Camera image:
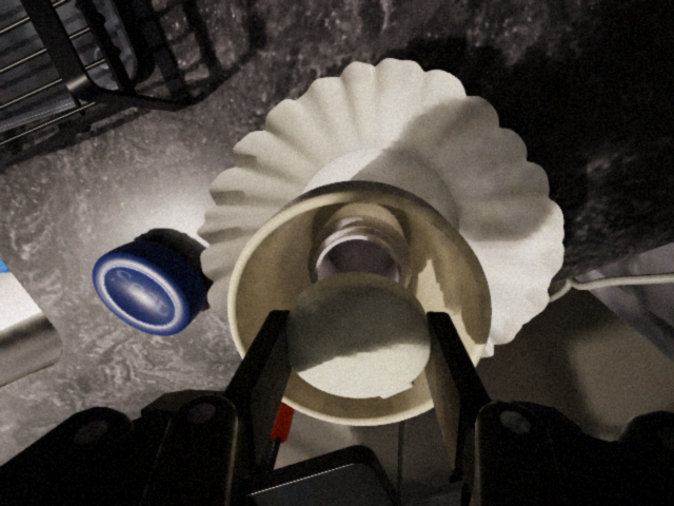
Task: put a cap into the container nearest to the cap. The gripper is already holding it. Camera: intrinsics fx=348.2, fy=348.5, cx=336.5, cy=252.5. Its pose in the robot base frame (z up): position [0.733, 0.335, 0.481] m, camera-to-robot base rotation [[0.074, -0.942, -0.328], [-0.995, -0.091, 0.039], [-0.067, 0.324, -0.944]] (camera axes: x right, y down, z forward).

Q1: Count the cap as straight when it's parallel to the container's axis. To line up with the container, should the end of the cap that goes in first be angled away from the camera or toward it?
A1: away
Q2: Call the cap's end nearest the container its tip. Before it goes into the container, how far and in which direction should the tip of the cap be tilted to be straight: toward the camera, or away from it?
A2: 10° away from the camera
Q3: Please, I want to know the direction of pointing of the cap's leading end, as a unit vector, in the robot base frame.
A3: [0.17, 0.02, -0.99]
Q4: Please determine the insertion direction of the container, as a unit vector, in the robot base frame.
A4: [0.00, 0.00, -1.00]
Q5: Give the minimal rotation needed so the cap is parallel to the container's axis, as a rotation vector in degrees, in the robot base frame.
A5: [-1, 10, 0]
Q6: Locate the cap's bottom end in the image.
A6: (356, 331)
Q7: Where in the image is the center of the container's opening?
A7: (355, 322)
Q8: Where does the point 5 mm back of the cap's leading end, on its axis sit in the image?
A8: (356, 342)
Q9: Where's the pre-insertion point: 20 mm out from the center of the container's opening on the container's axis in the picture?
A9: (353, 360)
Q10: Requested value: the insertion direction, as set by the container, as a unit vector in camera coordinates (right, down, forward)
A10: [0.07, -0.32, 0.94]
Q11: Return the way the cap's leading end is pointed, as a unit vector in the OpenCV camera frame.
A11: [0.06, -0.48, 0.88]
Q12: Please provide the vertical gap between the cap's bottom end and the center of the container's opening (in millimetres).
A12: 5
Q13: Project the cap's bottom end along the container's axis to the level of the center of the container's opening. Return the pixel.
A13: (357, 322)
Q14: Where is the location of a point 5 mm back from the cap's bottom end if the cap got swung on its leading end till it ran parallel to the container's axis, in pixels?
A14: (356, 340)
